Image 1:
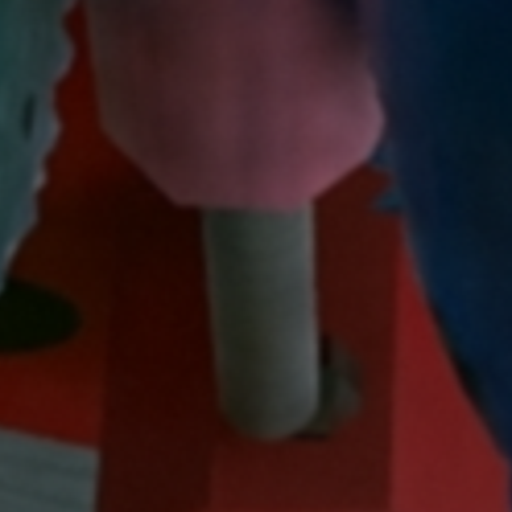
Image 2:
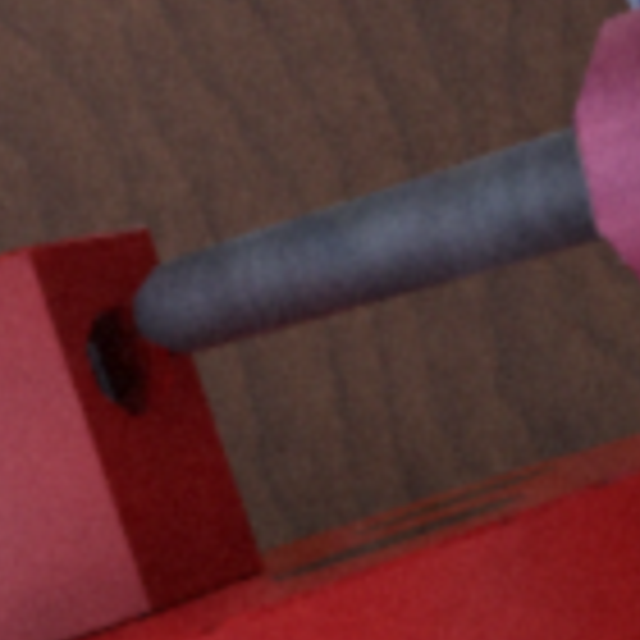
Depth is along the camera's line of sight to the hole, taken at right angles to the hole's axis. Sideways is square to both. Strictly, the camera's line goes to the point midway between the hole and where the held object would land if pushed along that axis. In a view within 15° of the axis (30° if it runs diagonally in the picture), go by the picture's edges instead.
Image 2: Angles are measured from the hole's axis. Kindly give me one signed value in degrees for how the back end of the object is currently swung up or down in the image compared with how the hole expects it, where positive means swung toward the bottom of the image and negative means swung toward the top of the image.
+6°
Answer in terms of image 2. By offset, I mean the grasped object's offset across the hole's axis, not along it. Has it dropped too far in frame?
No
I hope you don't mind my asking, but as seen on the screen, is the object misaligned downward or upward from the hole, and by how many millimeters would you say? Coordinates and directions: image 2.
Upward, 2 mm
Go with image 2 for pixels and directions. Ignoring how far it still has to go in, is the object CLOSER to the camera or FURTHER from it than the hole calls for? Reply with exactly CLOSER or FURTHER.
FURTHER
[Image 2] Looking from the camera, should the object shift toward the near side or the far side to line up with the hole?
Near side
